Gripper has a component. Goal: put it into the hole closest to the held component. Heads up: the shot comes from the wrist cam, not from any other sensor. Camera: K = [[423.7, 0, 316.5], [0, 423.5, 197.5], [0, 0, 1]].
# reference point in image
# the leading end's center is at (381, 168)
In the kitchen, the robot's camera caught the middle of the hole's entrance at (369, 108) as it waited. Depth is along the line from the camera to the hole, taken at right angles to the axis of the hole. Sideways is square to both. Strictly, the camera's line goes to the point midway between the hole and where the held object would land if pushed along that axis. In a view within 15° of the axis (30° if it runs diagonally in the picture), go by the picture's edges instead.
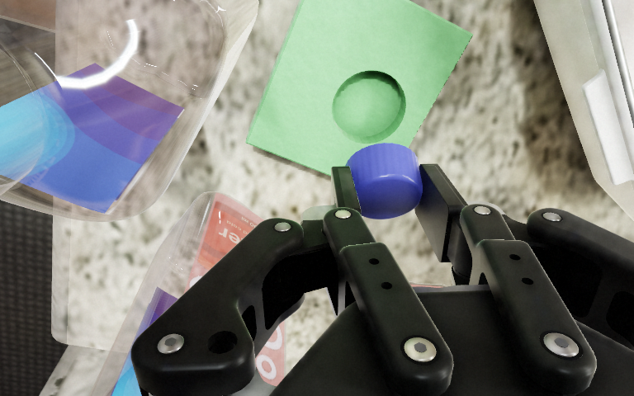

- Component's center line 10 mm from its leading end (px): (384, 187)
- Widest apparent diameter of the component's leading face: 74 px
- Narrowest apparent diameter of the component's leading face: 47 px
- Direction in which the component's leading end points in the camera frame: [-0.03, -0.80, 0.59]
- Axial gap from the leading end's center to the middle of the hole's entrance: 31 mm
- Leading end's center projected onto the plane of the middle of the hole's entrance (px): (368, 142)
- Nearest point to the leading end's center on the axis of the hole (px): (382, 129)
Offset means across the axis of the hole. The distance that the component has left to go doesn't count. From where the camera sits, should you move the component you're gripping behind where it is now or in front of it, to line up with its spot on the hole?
In front
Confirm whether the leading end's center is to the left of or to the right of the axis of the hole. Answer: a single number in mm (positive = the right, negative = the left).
-8
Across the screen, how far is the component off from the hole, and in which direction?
8 mm to the left
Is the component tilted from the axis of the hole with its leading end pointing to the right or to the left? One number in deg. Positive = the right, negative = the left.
14
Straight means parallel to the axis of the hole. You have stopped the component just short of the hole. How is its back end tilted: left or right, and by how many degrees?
Left, 14°
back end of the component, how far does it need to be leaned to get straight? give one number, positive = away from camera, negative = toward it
-22°
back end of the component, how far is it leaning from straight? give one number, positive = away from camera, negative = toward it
+22°
